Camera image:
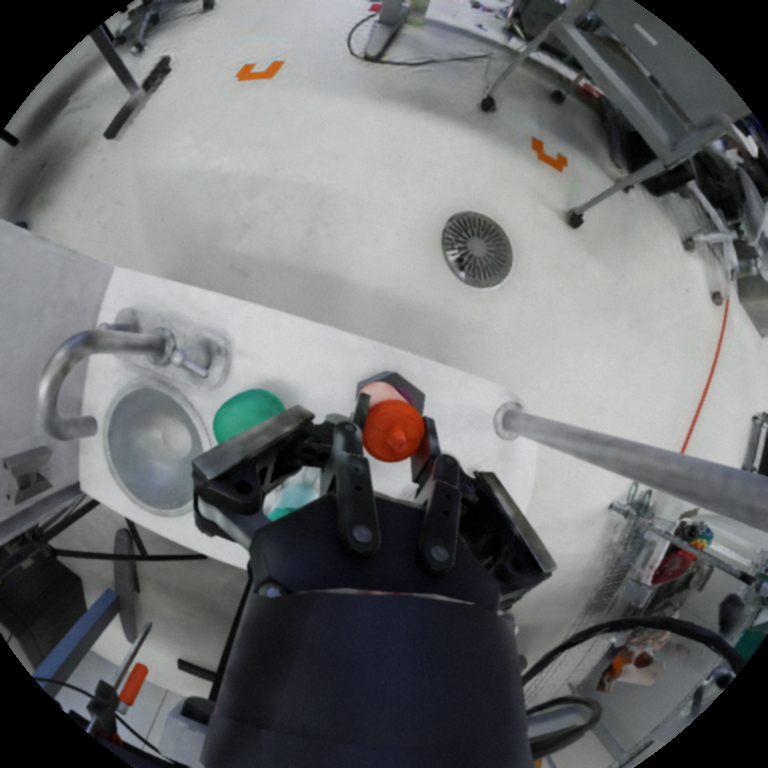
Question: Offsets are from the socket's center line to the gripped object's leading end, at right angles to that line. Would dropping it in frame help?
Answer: Yes
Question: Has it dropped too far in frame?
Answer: No
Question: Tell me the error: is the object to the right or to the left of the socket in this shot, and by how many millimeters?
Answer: To the left, 12 millimeters
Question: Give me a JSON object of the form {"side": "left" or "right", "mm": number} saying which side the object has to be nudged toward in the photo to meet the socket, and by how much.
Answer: {"side": "right", "mm": 12}
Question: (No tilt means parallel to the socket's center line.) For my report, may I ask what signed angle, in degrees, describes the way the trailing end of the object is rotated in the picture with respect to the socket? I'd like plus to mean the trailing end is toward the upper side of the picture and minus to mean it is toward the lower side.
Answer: -3.5°
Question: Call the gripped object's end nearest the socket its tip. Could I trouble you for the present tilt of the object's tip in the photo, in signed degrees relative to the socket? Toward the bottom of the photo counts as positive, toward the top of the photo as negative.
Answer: -3.5°
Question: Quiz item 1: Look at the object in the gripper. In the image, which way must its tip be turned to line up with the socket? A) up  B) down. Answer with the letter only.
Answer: B
